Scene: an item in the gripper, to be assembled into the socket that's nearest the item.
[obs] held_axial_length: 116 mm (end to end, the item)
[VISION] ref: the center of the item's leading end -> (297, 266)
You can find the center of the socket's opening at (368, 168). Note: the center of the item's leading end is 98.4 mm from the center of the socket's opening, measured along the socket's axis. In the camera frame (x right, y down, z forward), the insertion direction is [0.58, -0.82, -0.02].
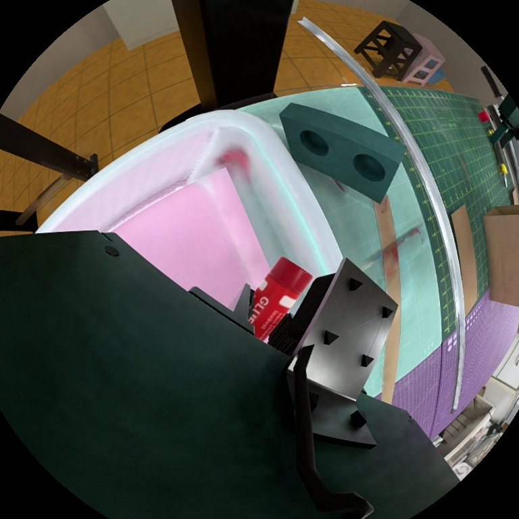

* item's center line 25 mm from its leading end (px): (277, 295)
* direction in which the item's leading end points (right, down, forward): [0.55, -0.84, -0.06]
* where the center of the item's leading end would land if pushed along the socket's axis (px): (363, 165)
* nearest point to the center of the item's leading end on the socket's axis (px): (303, 270)

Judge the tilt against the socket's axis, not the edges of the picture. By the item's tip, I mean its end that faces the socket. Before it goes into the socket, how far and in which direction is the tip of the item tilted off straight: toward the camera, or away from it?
3° toward the camera
